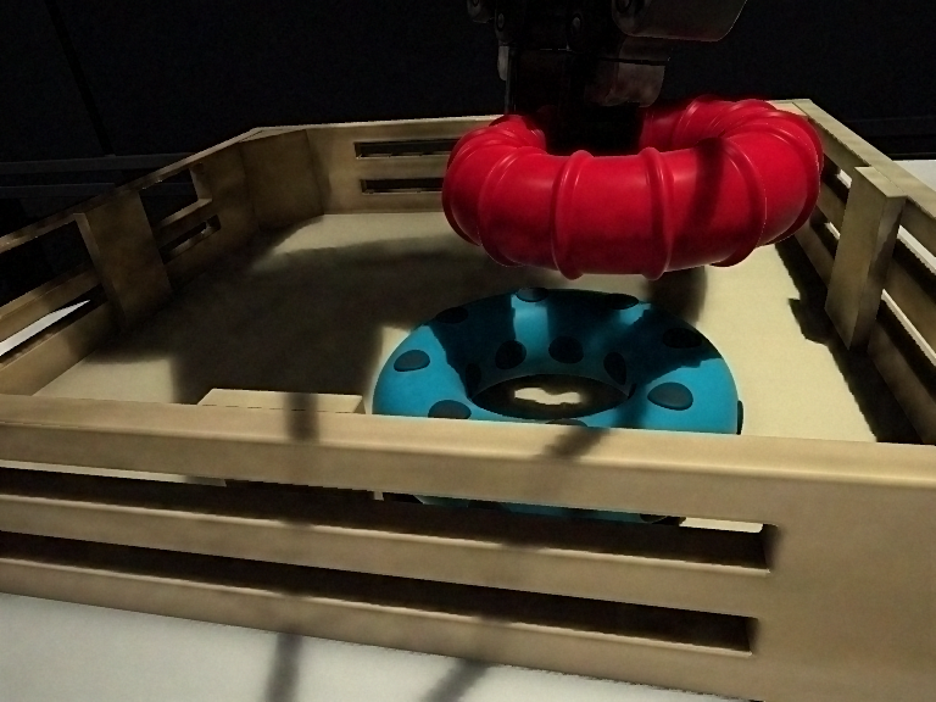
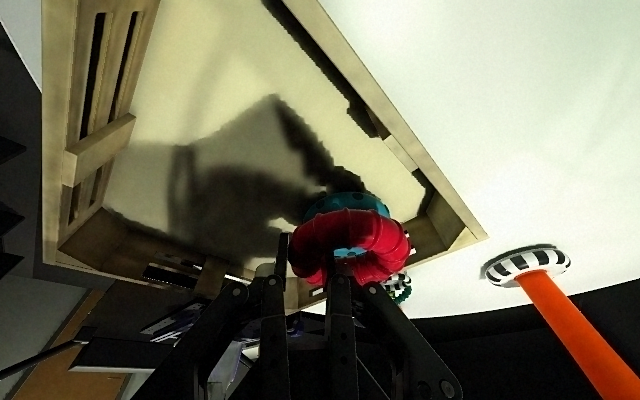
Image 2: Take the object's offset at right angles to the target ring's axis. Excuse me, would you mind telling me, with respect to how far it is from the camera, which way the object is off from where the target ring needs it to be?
Too near the camera

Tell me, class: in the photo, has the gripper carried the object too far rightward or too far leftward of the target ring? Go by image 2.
It has carried it too far leftward.

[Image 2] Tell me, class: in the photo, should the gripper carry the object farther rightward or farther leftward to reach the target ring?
It should carry it farther rightward.
